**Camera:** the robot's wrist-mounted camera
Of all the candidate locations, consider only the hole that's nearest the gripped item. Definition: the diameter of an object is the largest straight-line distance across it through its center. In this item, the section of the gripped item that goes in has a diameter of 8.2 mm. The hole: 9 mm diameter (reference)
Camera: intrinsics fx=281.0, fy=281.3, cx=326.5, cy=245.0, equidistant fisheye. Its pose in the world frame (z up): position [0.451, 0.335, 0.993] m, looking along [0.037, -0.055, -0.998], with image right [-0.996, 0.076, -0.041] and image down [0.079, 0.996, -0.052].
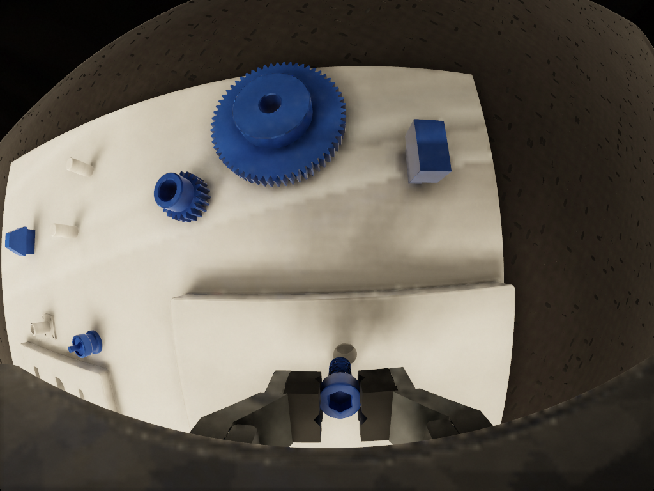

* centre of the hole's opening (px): (345, 354)
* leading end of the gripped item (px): (340, 366)
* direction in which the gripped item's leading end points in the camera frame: [0.04, 0.04, 1.00]
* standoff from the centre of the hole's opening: 2 mm
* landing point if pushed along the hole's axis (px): (339, 364)
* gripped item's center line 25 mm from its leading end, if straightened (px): (340, 395)
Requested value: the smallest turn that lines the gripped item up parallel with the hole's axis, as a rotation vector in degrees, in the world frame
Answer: [1, 0, 0]
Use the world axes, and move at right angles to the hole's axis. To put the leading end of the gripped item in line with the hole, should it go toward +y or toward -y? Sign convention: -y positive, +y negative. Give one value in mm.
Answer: +4
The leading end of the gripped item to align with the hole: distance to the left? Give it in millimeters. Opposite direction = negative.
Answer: -2
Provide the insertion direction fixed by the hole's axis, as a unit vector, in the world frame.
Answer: [0.00, 0.00, -1.00]
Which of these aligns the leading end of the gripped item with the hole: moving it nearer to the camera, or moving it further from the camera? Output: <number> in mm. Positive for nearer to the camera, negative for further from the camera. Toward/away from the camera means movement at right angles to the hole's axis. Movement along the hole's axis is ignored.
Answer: +4
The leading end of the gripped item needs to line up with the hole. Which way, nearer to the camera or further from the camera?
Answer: nearer
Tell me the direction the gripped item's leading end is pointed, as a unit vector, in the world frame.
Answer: [0.00, -0.01, -1.00]
